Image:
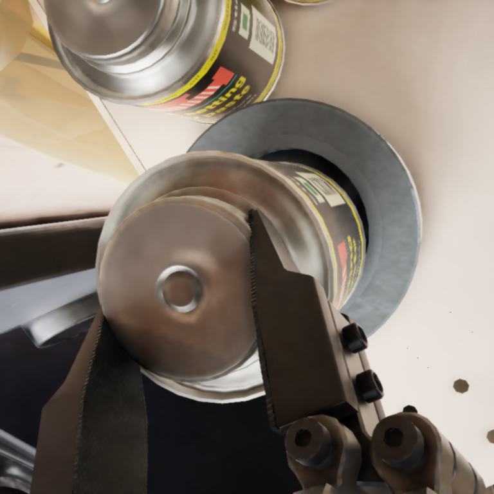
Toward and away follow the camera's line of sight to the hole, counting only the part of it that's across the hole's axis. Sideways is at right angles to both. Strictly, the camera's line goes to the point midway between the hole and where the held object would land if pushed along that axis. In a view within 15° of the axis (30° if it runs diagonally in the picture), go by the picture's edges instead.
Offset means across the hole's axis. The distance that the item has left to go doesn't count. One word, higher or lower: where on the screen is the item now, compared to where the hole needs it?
lower

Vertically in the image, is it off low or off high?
Low

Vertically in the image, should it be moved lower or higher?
Higher
